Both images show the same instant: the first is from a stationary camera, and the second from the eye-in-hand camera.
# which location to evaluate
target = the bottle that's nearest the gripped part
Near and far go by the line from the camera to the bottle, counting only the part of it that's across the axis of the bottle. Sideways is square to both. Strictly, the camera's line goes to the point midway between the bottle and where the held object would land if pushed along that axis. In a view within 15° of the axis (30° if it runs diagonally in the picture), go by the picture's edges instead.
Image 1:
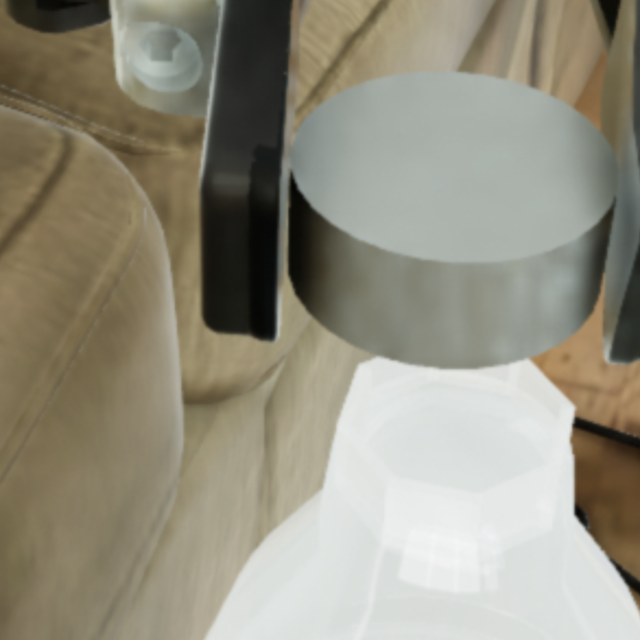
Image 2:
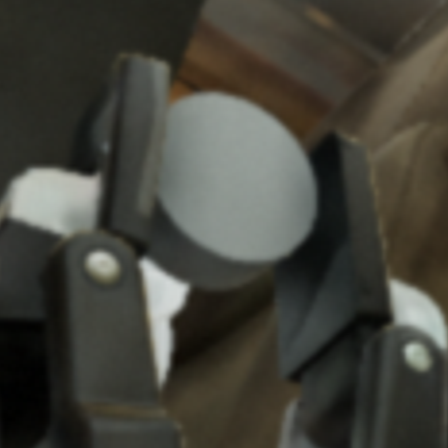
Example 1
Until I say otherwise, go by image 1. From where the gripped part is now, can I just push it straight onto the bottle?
No. Shift the gripped part 2.6 mm right and 1.5 mm to the far side. Then slide it straight on.
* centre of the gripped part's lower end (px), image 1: (443, 264)
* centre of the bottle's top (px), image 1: (456, 416)
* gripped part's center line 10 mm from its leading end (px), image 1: (452, 178)
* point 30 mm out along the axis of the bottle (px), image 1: (480, 181)
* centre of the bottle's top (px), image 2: (132, 258)
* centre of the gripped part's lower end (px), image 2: (200, 206)
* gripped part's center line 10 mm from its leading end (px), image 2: (229, 179)
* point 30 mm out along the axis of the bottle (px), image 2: (211, 183)
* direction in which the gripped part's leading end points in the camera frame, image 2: [-0.44, 0.59, 0.68]
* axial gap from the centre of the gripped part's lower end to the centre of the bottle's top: 21.0 mm
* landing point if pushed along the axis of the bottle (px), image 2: (147, 256)
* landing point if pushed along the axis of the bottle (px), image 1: (429, 423)
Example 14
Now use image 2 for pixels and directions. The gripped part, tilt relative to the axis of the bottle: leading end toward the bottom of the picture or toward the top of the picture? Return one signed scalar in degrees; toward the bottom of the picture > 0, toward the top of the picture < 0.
0
